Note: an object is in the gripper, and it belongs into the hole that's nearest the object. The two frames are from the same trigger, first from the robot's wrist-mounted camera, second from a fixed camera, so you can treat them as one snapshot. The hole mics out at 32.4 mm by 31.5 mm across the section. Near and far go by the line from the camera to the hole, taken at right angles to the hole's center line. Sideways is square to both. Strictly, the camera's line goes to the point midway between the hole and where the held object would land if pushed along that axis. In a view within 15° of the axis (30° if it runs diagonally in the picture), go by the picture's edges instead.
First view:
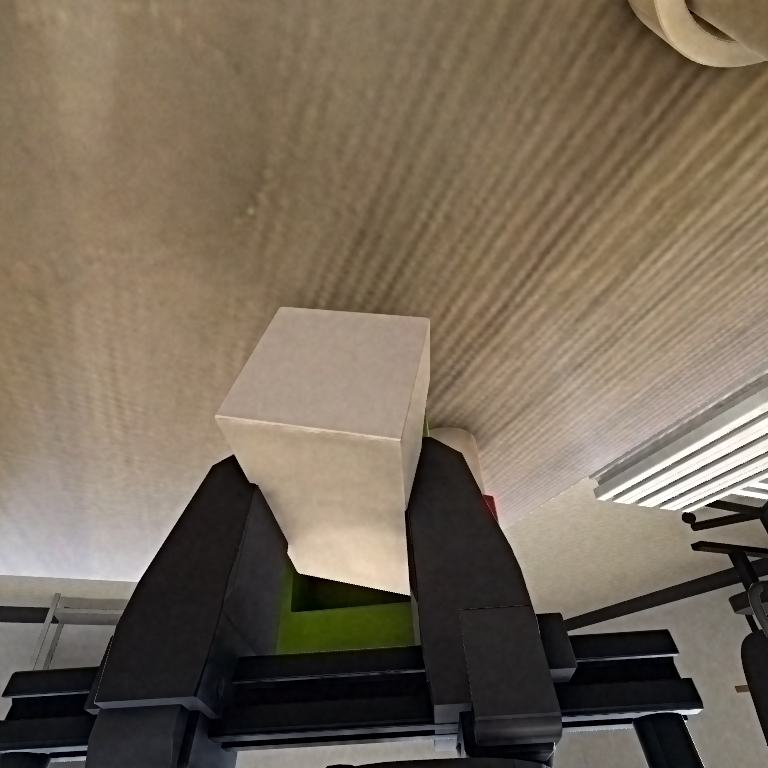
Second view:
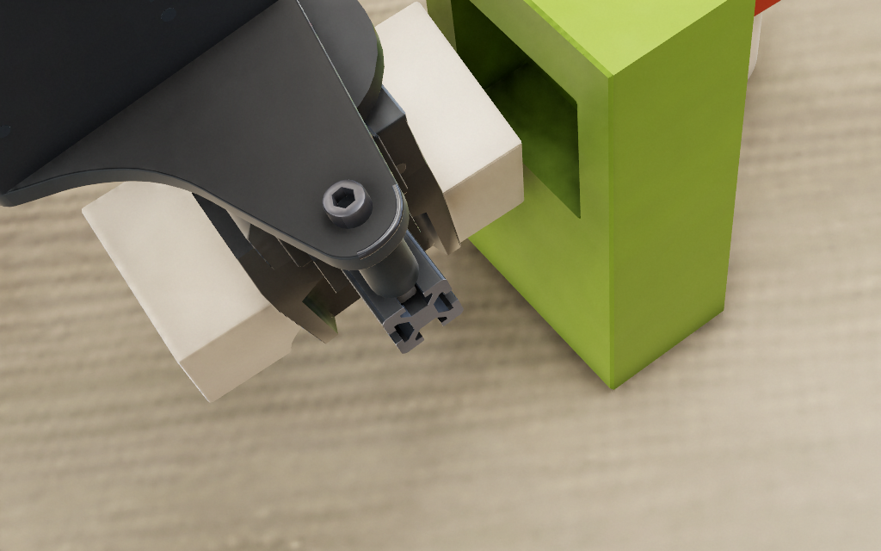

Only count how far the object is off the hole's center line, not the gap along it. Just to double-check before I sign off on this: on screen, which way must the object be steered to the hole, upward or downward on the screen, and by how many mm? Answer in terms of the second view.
Downward, 3.6 mm
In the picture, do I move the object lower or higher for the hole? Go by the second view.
Move it lower in the picture.
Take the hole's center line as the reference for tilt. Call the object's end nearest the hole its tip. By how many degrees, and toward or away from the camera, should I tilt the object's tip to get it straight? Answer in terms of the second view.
8 degrees, away from the camera.
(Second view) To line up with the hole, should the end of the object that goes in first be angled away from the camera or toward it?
away
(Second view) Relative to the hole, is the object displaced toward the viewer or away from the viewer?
Away from the viewer
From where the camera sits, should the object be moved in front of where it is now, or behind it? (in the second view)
in front
